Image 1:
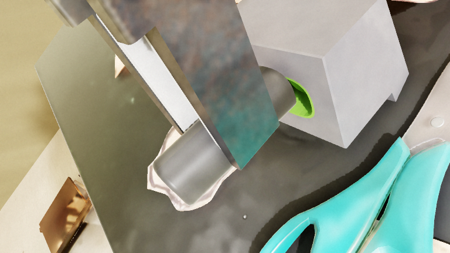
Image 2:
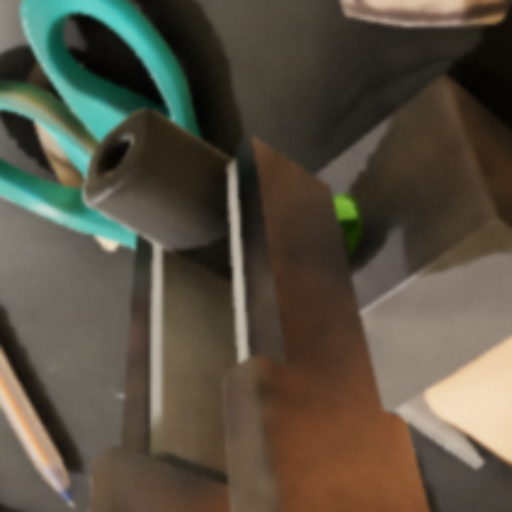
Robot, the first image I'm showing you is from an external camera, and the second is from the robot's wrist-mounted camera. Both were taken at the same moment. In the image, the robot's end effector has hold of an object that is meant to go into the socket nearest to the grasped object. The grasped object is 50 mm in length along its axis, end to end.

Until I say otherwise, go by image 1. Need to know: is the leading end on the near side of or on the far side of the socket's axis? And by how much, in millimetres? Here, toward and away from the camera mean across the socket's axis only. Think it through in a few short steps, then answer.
Image 1: leading end at (274, 85), socket at (288, 96)
Image 2: leading end at (312, 269), socket at (320, 244)
Let g be the gap along the axis, d the offset away from image 1's camera, and s the offset to the right in image 1
s ≈ -6.2 mm
In image 1 it looks 0.4 mm out along the axis: 0.88 g + 0.47 d + 0.01 s = 0.4
In image 2 it looks 4.9 mm across the axis (down is positive): -0.98 d + 0.19 s = 4.9
Solving: g = 3.8 mm, d = -6.2 mm
=> near side, 6.2 mm
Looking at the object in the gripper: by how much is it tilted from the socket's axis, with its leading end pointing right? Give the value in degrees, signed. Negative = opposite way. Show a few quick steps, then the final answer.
Leading end at (274, 85)
30 mm back along its center line: (214, 143)
If it were straight, that would be at (215, 145)
The difference has a component of 2.3 px left
At about 3.12 px/mm, that's 2.3 / 3.12 = 0.7 mm
Its rear end leans asin(0.7 / 30) = 1° that way, so its leading end points right
=> 1
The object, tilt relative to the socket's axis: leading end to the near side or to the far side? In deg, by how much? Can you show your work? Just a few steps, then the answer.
Leading end at (274, 85)
30 mm back along its center line: (214, 143)
If it were straight, that would be at (215, 145)
The difference has a component of 0.3 px to the near side
At about 0.68 px/mm, that's 0.3 / 0.68 = 0.4 mm
Its rear end leans asin(0.4 / 30) = 1° that way, so its leading end points to the far side
=> far side, 1 degree
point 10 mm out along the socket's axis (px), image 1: (271, 114)
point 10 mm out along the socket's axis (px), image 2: (286, 223)
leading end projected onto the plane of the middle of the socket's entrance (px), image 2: (326, 276)
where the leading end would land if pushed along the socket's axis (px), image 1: (281, 78)
